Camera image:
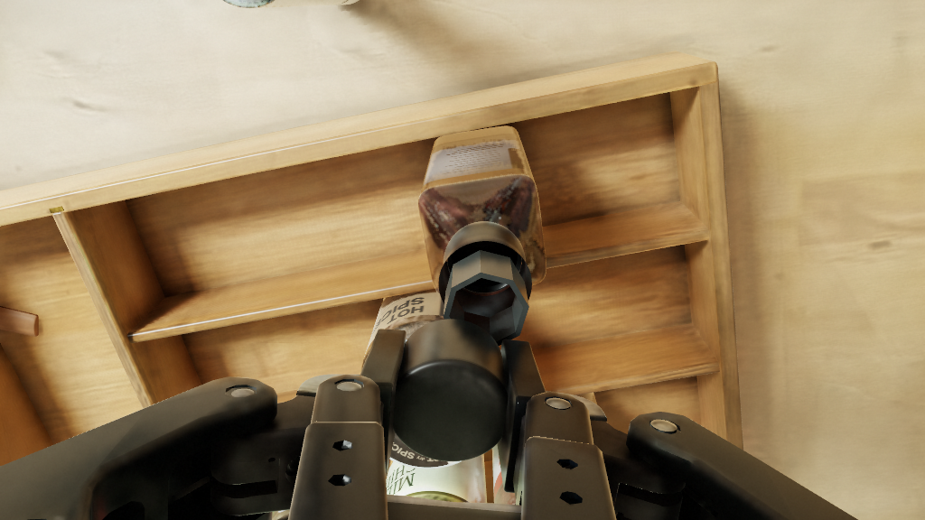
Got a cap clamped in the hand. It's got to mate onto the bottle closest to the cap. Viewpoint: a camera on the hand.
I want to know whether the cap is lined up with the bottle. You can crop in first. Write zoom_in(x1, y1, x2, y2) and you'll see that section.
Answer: zoom_in(350, 190, 610, 450)
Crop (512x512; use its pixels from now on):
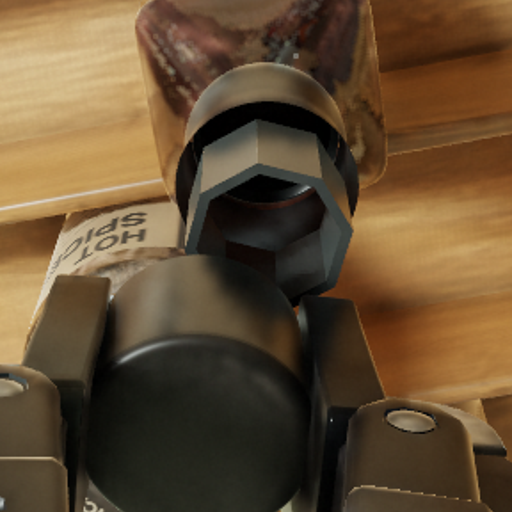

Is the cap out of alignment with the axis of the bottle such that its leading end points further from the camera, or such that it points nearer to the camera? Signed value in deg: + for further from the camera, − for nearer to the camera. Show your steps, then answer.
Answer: If it were straight, the cap would be seen about 31° from end-on
It's seen about 31° from end-on
Its tail end leans 31 - 31 = 0°
Final answer: 0

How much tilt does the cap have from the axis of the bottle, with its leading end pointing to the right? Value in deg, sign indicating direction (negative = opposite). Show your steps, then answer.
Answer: Leading end at (200, 346)
20 mm back along its center line: (197, 439)
If it were straight, that would be at (194, 438)
The difference has a component of 2.4 px to the right
At about 8.91 px/mm, that's 2.4 / 8.91 = 0.3 mm
Its tail end leans asin(0.3 / 20) = 1° that way, so its leading end points to the left
Final answer: -1

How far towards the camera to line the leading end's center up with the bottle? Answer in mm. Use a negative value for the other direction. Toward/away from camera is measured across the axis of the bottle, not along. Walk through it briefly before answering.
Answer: Leading end at (200, 346), bottle at (268, 241)
Gap along the axis ≈ 7.3 mm
Pushed straight on, it lands at (201, 317)
Its miss has a component of 76.9 px further from the camera
Scale that way ≈ 6.84 px/mm
Offset = 76.9 / 6.84 = 11.2 mm
Final answer: 11.2

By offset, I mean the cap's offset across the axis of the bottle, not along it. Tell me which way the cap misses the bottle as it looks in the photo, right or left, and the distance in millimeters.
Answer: Left, 8.6 millimeters

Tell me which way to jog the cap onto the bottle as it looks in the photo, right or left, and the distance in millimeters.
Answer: Right, 8.6 millimeters

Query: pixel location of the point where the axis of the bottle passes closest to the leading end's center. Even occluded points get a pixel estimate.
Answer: (269, 267)
